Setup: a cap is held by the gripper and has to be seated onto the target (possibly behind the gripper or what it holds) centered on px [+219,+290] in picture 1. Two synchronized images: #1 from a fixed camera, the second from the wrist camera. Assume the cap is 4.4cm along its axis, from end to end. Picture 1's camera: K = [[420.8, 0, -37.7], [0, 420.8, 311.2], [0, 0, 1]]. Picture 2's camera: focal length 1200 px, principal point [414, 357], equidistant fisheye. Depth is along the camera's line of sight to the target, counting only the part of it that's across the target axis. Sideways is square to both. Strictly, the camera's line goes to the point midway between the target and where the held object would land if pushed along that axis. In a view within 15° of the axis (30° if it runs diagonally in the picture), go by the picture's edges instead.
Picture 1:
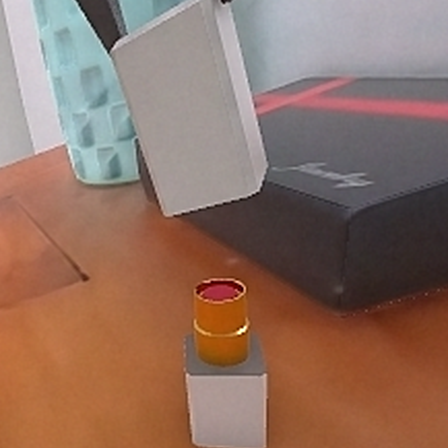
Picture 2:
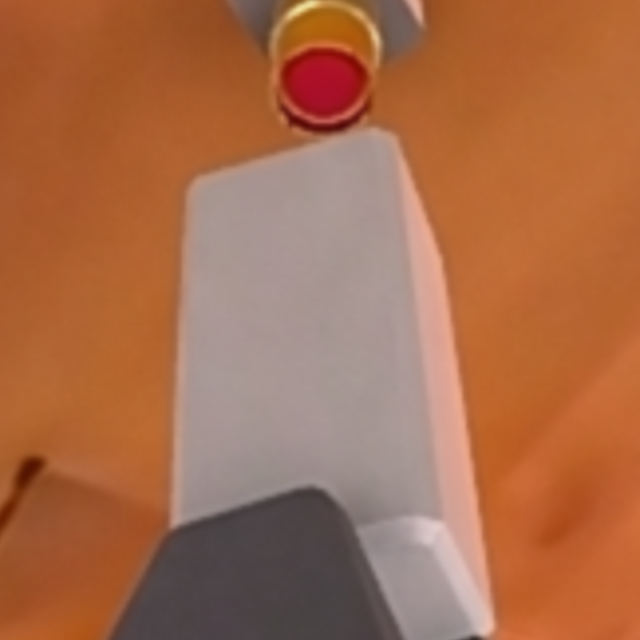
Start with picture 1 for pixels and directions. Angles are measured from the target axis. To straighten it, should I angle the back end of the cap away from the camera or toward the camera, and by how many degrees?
Toward the camera, 3 degrees
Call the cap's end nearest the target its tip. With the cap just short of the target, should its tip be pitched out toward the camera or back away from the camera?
Back away from the camera
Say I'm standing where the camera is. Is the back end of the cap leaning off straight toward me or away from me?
Away
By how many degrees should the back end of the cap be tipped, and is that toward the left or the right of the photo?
11°, toward the right.
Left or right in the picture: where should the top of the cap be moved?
Right
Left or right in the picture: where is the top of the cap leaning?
Left
